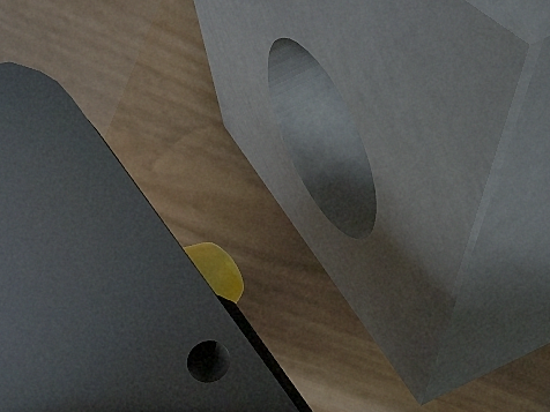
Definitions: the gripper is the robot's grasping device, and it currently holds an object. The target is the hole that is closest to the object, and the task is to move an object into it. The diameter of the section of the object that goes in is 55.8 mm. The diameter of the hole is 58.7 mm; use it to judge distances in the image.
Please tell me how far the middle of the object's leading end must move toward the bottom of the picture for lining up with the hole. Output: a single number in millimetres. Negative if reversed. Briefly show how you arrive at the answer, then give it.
Leading end at [233, 260], hole at [316, 144]
Gap along the axis ≈ 35.6 mm
Pushed straight in, it lands at [356, 201]
Its miss has a component of 68.9 px toward the bottom of the picture
Scale that way ≈ 3.73 px/mm
Offset = 68.9 / 3.73 = 18.5 mm
=> -18.5

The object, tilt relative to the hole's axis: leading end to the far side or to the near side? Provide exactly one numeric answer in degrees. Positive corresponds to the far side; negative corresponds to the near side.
-4

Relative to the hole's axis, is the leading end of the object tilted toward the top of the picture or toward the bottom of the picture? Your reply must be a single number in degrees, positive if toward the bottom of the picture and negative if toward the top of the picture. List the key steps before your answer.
Leading end at [233, 260]
10 mm back along its center line: [202, 283]
If it were straight, that would be at [199, 277]
The difference has a component of 6.5 px toward the bottom of the picture
At about 3.84 px/mm, that's 6.5 / 3.84 = 1.7 mm
Its rear end leans asin(1.7 / 10) = 10° that way, so its leading end points toward the top of the picture
=> -10

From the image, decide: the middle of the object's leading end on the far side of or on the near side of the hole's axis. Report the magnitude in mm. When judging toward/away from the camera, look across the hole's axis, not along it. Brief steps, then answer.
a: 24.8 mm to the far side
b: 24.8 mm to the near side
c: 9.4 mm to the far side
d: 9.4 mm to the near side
Leading end at [233, 260], hole at [316, 144]
Gap along the axis ≈ 35.6 mm
Pushed straight in, it lands at [356, 201]
Its miss has a component of 12.0 px to the near side
Scale that way ≈ 1.27 px/mm
Offset = 12.0 / 1.27 = 9.4 mm
=> d

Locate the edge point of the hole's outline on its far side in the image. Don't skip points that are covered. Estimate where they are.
[292, 161]

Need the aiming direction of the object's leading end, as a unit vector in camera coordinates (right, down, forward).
[0.81, -0.58, -0.06]

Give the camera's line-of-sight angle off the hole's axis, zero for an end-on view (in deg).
72 degrees

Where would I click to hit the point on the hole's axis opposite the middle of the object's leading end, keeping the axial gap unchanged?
[200, 200]
